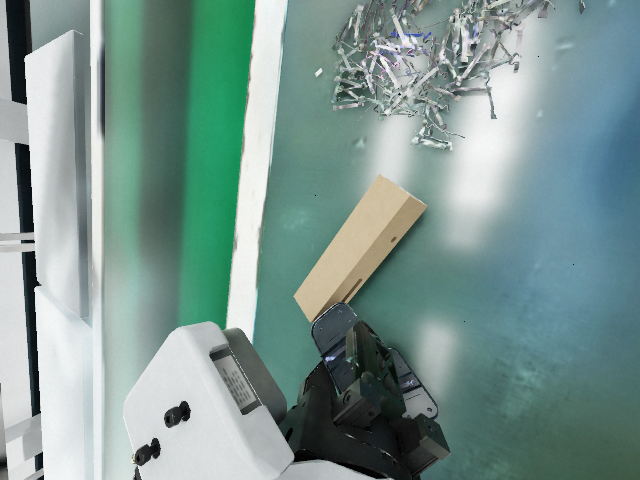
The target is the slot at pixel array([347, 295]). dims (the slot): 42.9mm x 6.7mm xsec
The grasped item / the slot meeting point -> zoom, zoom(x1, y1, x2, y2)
zoom(250, 240, 370, 360)
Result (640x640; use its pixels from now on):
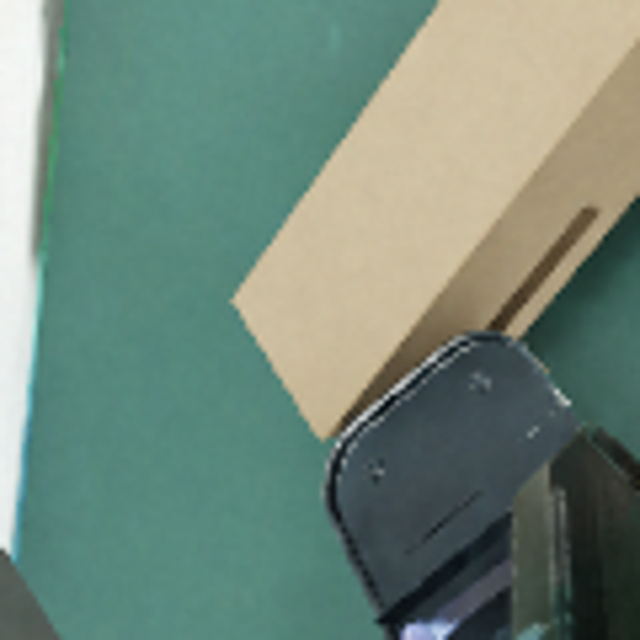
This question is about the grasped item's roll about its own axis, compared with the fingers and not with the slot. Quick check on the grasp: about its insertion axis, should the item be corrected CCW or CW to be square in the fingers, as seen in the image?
CCW
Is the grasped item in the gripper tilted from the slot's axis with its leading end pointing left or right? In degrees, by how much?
Right, 3.0 deg
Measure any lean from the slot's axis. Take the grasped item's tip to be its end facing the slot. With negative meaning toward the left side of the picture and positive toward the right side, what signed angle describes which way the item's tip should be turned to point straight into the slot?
-3.0°
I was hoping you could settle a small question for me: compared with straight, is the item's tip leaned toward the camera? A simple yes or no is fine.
No
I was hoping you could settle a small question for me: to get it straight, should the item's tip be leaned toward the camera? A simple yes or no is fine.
Yes
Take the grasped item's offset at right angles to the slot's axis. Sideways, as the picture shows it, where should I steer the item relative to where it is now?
Further right
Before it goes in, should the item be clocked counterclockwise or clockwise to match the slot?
counterclockwise
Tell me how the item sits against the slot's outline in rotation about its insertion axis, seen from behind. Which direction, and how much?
Clockwise, 23.6 degrees
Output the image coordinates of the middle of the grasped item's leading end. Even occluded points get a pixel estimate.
[402, 387]
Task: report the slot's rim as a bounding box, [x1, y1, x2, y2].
[443, 206, 598, 385]
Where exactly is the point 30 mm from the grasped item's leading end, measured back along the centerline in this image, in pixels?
[497, 548]
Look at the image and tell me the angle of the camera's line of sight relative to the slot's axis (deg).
69.5 deg
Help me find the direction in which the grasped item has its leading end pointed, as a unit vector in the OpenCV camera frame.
[-0.44, -0.56, 0.70]
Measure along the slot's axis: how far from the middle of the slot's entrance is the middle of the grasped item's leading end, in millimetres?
1.8 mm
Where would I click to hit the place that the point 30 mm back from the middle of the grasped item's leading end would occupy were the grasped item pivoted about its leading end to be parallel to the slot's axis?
[514, 549]
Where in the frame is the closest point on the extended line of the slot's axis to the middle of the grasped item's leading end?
[527, 306]
